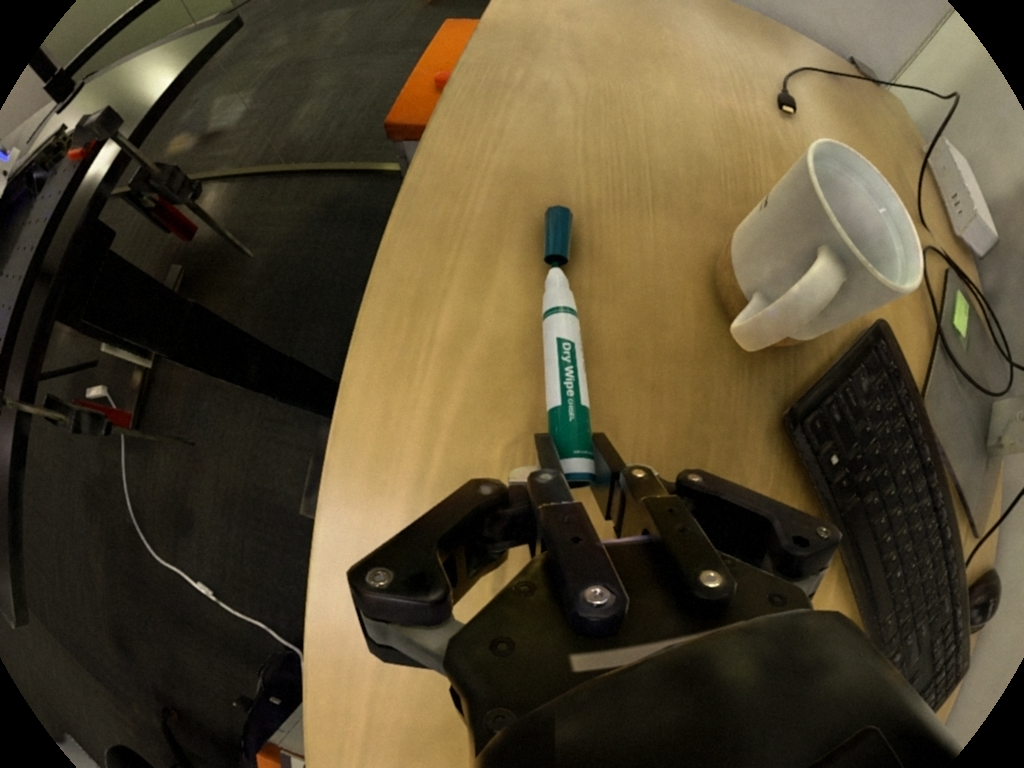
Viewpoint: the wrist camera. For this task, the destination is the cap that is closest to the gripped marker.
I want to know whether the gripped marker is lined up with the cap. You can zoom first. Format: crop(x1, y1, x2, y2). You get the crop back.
crop(480, 200, 580, 300)
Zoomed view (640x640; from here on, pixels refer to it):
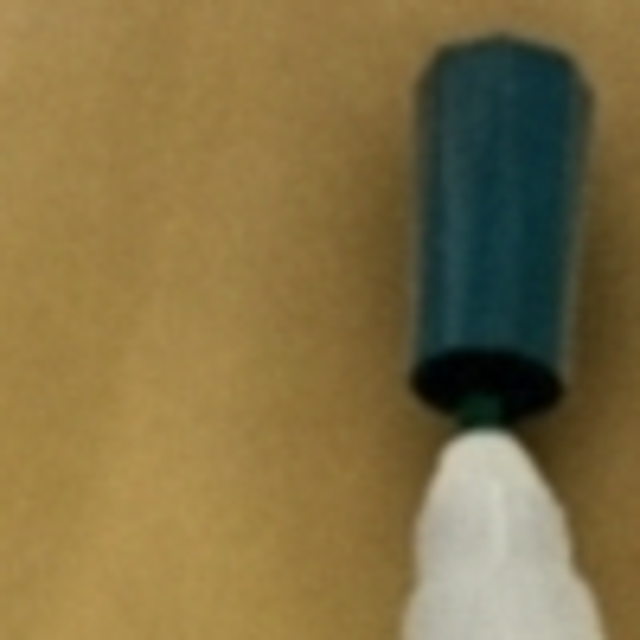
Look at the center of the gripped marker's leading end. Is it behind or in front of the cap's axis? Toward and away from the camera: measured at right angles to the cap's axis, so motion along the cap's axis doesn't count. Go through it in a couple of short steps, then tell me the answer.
Leading end at [474, 401], cap at [486, 386]
Gap along the axis ≈ 7.4 mm
Pushed straight in, it lands at [479, 329]
Its miss has a component of 56.2 px toward the viewer
Scale that way ≈ 5.75 px/mm
Offset = 56.2 / 5.75 = 9.8 mm
Final answer: in front
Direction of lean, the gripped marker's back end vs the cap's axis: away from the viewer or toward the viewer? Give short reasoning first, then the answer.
If it were straight, the gripped marker would be seen about 60° from end-on
It's seen about 47° from end-on
Its back end leans 60 - 47 = 13° toward the viewer, so its leading end points away from the viewer
Final answer: toward
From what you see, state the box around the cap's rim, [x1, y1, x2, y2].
[414, 349, 557, 421]
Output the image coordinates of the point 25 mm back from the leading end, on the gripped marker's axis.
[498, 625]
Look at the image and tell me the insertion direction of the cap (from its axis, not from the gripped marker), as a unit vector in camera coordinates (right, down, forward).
[0.10, -0.97, 0.22]
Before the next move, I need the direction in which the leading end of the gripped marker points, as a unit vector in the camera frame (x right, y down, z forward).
[-0.01, -0.90, 0.45]
